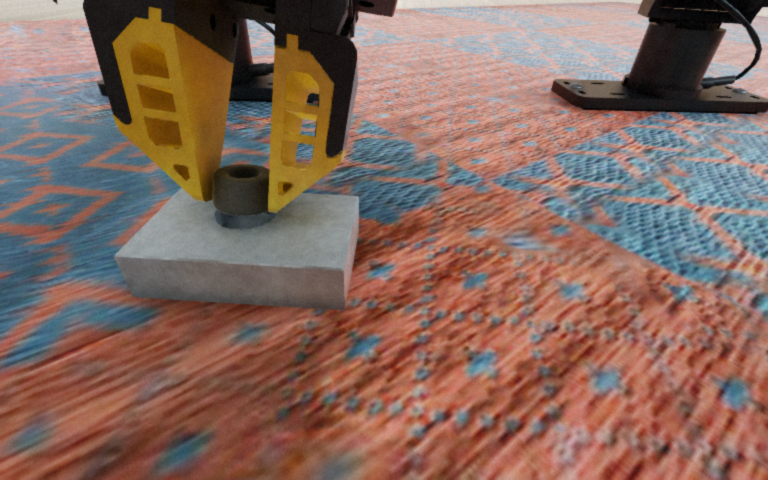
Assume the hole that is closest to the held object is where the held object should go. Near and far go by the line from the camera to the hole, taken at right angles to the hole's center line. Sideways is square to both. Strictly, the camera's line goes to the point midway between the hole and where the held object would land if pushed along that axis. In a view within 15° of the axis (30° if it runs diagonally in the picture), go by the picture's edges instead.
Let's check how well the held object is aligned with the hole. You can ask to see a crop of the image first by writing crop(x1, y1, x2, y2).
crop(190, 150, 310, 270)
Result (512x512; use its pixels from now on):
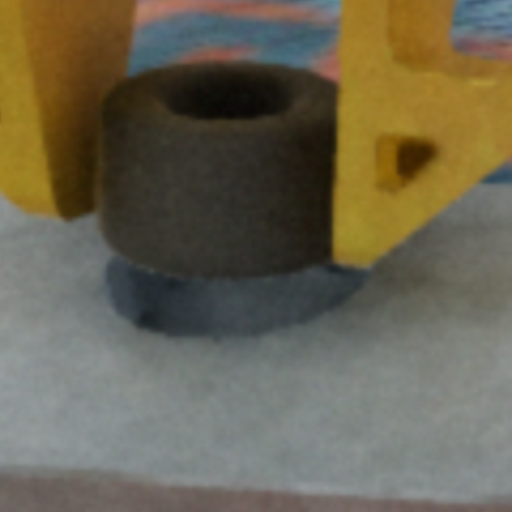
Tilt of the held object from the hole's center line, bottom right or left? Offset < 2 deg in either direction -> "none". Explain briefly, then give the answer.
Bottom at (238, 230)
10 mm back along its center line: (231, 134)
If it were straight, that would be at (220, 140)
The difference has a component of 11.5 px right
At about 11.04 px/mm, that's 11.5 / 11.04 = 1.0 mm
Its rear end leans asin(1.0 / 10) = 6° that way, so its bottom points left
Answer: left
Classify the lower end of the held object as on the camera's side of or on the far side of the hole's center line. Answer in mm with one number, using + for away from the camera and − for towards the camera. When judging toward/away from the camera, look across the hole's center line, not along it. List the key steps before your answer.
Bottom at (238, 230), hole at (242, 264)
Gap along the axis ≈ 3.8 mm
Pushed straight in, it lands at (245, 263)
Its miss has a component of 0.7 px away from the camera
Scale that way ≈ 5.16 px/mm
Offset = 0.7 / 5.16 = 0.1 mm
Answer: 0.1
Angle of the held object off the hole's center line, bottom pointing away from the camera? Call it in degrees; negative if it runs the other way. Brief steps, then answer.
Bottom at (238, 230)
10 mm back along its center line: (231, 134)
If it were straight, that would be at (220, 140)
The difference has a component of 4.8 px away from the camera
At about 4.8 px/mm, that's 4.8 / 4.8 = 1.0 mm
Its rear end leans asin(1.0 / 10) = 6° that way, so its bottom points towards the camera
Answer: -6
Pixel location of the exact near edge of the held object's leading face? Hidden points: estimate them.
(251, 285)
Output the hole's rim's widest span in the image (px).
276 px
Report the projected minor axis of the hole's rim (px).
135 px
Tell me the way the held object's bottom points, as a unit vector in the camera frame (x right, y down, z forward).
[-0.10, 0.87, 0.48]
